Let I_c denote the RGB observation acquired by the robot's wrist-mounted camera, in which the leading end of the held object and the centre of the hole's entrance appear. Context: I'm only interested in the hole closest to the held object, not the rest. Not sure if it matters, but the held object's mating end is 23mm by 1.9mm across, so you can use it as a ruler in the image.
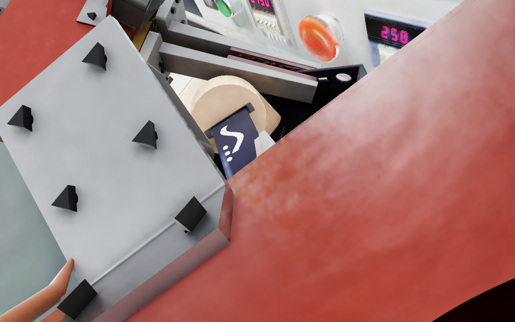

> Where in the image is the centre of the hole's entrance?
x=229, y=120
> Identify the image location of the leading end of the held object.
x=229, y=120
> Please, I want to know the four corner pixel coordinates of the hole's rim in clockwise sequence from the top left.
x=207, y=130, x=246, y=104, x=250, y=111, x=212, y=136
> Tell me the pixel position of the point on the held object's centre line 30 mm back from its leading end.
x=241, y=151
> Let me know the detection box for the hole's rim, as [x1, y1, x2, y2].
[207, 104, 250, 136]
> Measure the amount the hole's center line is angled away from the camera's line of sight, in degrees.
21 degrees
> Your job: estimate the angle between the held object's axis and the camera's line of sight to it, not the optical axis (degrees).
34 degrees
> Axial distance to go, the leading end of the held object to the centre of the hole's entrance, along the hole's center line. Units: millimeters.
3.7 mm
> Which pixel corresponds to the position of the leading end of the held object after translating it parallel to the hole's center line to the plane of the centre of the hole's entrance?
x=228, y=117
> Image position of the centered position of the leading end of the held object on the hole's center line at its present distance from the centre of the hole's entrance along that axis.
x=229, y=123
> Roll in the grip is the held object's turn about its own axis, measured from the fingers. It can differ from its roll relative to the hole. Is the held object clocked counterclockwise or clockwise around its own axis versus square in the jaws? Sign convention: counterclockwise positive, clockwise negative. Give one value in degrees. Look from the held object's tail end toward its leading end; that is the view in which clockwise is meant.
-7
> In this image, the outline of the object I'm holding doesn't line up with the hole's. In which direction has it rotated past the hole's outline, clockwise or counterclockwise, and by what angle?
Clockwise, 4°.
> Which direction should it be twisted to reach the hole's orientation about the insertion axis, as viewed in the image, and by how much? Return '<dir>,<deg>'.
counterclockwise,4
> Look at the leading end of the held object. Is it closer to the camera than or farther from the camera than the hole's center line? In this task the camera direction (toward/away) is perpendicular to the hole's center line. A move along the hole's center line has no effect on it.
Closer
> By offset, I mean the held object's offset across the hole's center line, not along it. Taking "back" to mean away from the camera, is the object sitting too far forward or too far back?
too far forward
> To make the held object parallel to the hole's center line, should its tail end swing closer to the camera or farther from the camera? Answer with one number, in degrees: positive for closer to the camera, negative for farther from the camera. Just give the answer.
12
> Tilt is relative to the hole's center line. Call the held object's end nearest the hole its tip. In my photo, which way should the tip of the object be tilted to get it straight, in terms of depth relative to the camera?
Away from the camera
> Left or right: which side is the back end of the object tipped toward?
Right
